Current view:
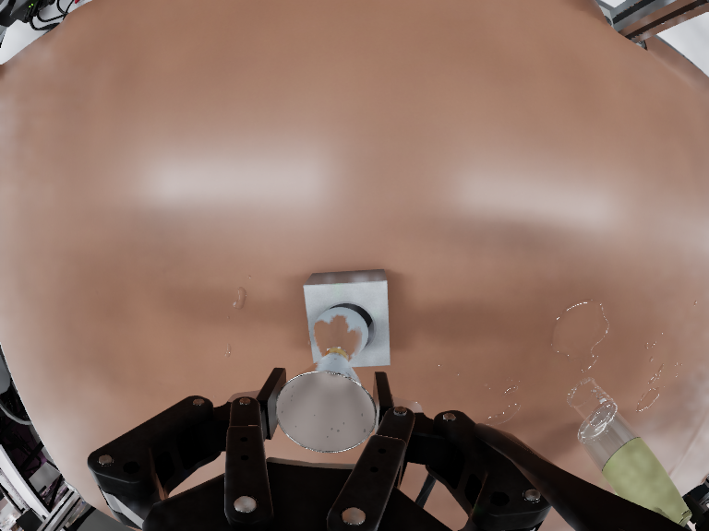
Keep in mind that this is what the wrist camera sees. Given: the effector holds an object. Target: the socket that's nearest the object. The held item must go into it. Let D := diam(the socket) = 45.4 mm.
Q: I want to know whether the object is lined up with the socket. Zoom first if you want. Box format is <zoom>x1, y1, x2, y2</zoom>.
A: <zoom>230, 280, 460, 510</zoom>
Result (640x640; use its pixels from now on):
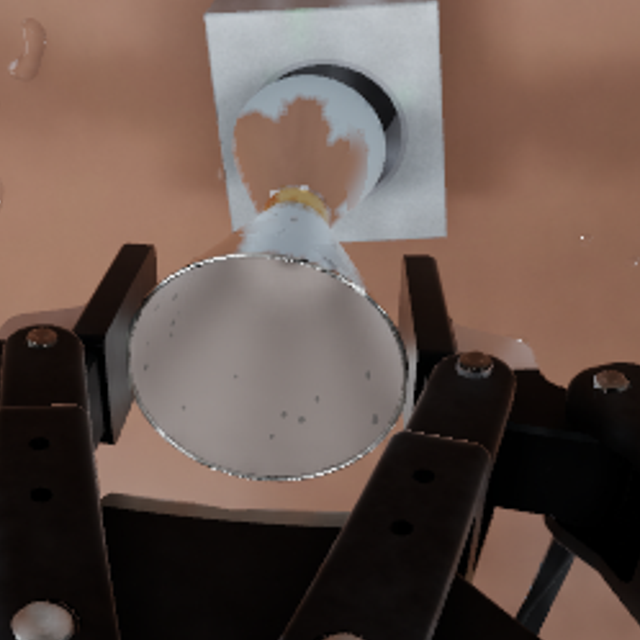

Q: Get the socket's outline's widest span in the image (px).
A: 151 px

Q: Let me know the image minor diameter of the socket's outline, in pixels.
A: 136 px

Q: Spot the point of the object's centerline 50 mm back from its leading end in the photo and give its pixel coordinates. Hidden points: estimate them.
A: (294, 219)

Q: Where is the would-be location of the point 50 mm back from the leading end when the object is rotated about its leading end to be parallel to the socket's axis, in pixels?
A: (290, 236)

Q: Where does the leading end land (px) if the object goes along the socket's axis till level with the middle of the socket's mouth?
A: (311, 134)

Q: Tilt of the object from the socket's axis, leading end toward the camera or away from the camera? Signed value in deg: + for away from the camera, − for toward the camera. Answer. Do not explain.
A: +6

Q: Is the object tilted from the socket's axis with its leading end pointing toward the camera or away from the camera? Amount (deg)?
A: Away, 6°
